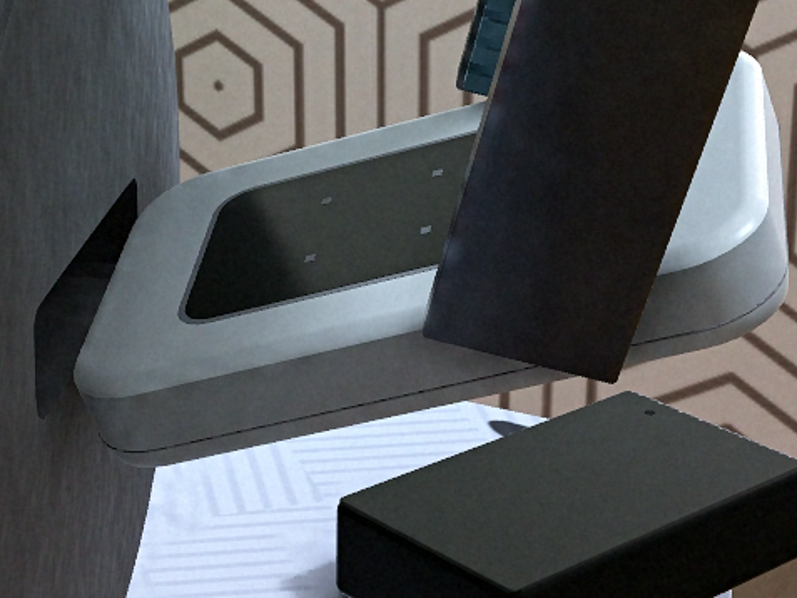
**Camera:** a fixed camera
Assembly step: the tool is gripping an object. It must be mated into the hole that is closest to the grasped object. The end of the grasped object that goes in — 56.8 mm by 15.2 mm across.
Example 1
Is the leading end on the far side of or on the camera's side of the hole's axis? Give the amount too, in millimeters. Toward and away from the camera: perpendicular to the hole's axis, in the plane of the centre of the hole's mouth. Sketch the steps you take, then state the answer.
Leading end at [119, 327], hole at [90, 291]
Gap along the axis ≈ 3.6 mm
Pushed straight in, it lands at [94, 325]
Its miss has a component of 5.6 px away from the camera
Scale that way ≈ 1.7 px/mm
Offset = 5.6 / 1.7 = 3.3 mm
=> 3.3 mm to the far side

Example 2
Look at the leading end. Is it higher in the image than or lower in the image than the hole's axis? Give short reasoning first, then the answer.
Leading end at [119, 327], hole at [90, 291]
Gap along the axis ≈ 3.6 mm
Pushed straight in, it lands at [94, 325]
Its miss has a component of 33.8 px down in the image
Scale that way ≈ 7.22 px/mm
Offset = 33.8 / 7.22 = 4.7 mm
=> Lower

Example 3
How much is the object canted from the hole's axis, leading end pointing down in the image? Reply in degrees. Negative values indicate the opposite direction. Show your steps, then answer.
Leading end at [119, 327]
50 mm back along its center line: [459, 245]
If it were straight, that would be at [478, 351]
The difference has a component of 103.9 px up in the image
At about 7.46 px/mm, that's 103.9 / 7.46 = 13.9 mm
Its rear end leans asin(13.9 / 50) = 16° that way, so its leading end points down in the image
=> 16

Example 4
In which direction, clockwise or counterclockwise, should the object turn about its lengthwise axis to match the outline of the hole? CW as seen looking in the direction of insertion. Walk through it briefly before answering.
Across its leading end, its midline runs from [100, 287] to [137, 365]
Matched to the hole, that would run from [102, 282] to [135, 370]
So it's rolled about 11° counterclockwise
=> Clockwise

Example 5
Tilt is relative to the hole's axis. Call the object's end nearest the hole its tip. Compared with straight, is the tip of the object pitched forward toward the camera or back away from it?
The tip is pitched back away from the camera.

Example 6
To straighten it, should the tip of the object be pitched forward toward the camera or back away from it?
The tip should be pitched forward toward the camera.
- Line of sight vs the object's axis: 67 degrees
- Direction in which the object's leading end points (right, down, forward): [-0.92, 0.23, 0.31]
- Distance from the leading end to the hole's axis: 5.7 mm
